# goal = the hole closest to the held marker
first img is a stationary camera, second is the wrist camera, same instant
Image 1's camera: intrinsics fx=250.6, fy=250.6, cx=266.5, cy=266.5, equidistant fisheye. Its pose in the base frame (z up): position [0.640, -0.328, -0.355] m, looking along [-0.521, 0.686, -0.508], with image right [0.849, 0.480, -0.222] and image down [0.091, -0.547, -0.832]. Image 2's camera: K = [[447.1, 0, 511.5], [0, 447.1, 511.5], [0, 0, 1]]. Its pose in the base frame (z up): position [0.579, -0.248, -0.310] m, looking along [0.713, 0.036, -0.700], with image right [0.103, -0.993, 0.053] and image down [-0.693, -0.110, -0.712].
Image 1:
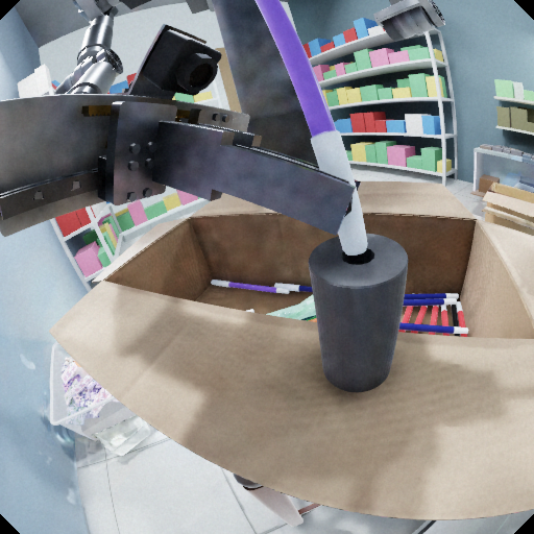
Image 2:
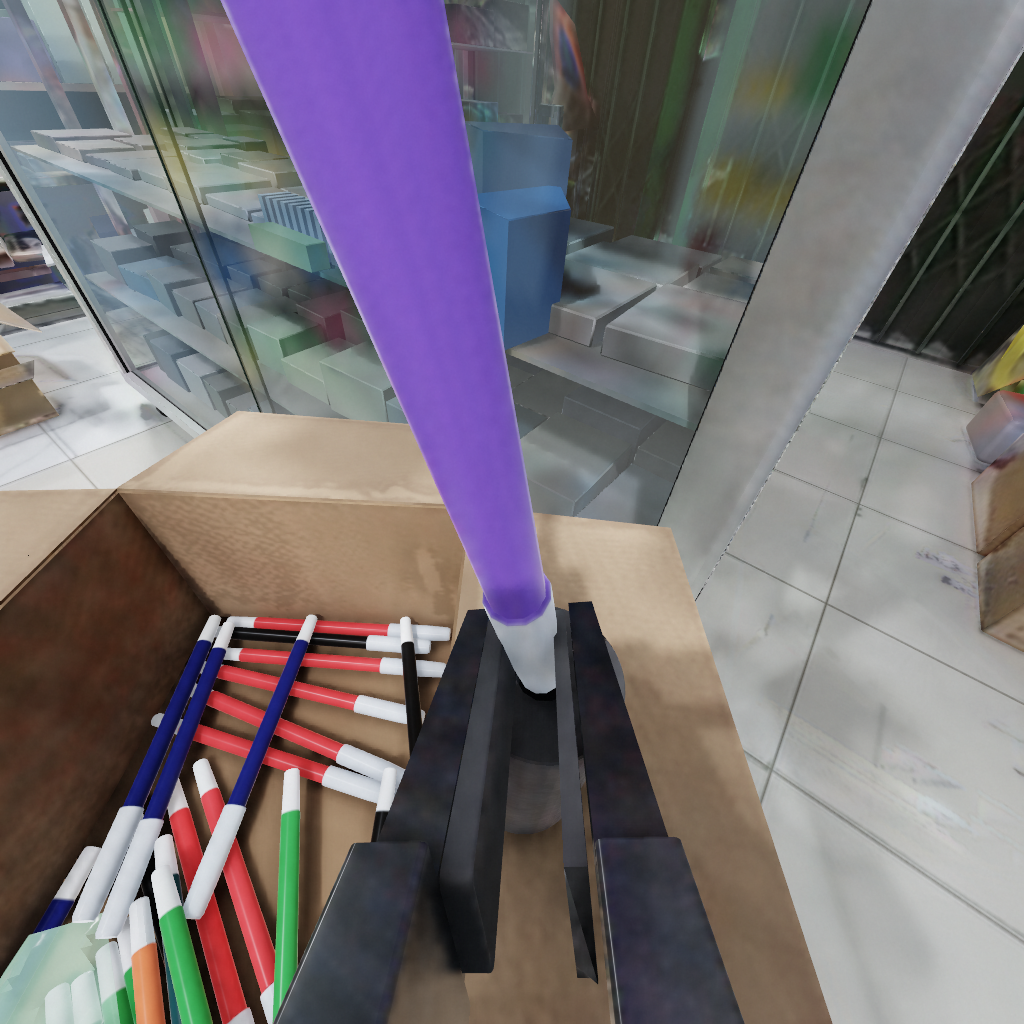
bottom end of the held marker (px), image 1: (356, 251)
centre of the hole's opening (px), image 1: (357, 255)
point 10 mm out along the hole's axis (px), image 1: (356, 228)
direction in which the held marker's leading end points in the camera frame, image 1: [0.30, 0.91, 0.27]
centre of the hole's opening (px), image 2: (543, 673)
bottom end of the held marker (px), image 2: (541, 673)
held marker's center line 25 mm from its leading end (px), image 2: (528, 631)
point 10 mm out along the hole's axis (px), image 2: (548, 650)
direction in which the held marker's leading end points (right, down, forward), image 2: [0.14, 0.57, 0.81]
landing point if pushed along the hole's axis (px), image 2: (540, 676)
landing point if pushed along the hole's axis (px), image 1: (356, 254)

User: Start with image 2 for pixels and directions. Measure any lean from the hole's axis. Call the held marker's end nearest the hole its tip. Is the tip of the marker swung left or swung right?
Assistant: It's swung right.

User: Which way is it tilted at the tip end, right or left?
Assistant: right

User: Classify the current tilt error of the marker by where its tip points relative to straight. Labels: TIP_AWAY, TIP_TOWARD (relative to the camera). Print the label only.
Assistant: TIP_AWAY

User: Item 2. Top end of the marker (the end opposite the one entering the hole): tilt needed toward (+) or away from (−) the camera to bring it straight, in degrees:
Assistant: -13°

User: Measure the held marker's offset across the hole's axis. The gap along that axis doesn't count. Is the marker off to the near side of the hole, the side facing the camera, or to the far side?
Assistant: near

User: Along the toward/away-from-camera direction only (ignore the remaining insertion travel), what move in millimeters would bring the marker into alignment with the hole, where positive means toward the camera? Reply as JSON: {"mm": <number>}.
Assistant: {"mm": -0.7}

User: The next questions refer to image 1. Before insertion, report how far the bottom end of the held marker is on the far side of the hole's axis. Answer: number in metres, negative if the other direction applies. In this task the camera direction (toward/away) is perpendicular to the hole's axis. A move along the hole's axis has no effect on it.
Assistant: 0.0006

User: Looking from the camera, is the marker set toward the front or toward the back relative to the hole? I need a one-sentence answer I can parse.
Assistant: It is set toward the back.

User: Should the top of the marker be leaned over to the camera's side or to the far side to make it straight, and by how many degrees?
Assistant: To the camera's side, 12 degrees.

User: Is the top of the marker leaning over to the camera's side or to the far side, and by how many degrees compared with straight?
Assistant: To the far side, 12 degrees.

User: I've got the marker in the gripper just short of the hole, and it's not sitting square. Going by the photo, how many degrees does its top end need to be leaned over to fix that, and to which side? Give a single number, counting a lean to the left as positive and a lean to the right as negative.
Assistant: -9°

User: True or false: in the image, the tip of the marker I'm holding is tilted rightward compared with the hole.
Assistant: True
